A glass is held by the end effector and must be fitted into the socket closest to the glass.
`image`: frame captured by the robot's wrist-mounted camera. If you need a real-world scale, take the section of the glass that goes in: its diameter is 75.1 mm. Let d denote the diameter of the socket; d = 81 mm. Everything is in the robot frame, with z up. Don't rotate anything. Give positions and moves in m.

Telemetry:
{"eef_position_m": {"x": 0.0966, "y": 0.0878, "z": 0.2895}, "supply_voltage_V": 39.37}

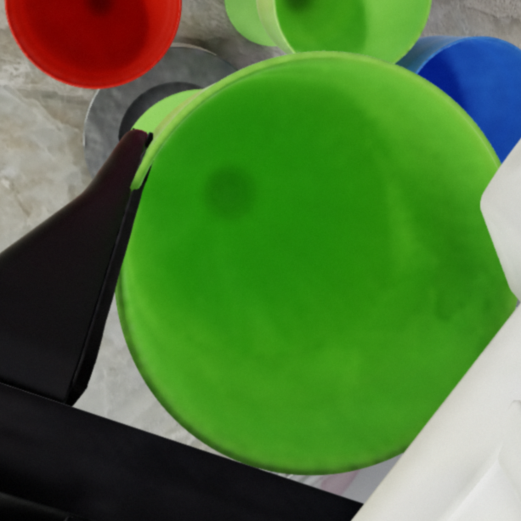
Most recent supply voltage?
39.37 V
